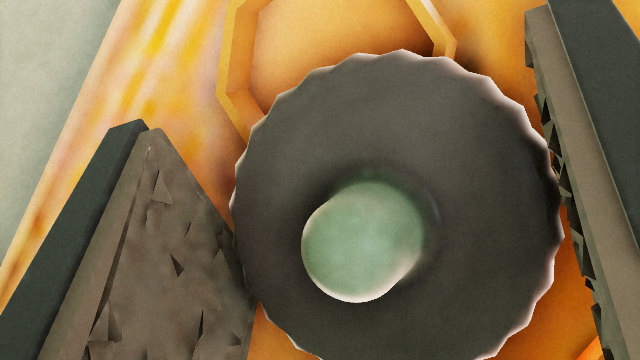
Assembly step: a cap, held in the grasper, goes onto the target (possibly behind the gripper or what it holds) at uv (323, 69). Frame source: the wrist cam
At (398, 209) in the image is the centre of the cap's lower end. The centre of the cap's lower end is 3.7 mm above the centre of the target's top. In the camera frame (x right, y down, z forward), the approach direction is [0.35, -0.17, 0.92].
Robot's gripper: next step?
Swing the cap's tail end 5 degrees away from the camera, pivoting on its leading end. Shift the cap 1.86 cm up in the image and 0.37 cm away from the camera. Then slide it straight on.
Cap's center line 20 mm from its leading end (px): (357, 245)
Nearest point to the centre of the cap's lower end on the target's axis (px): (312, 70)
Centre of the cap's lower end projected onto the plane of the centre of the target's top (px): (406, 203)
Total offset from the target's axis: 1.90 cm
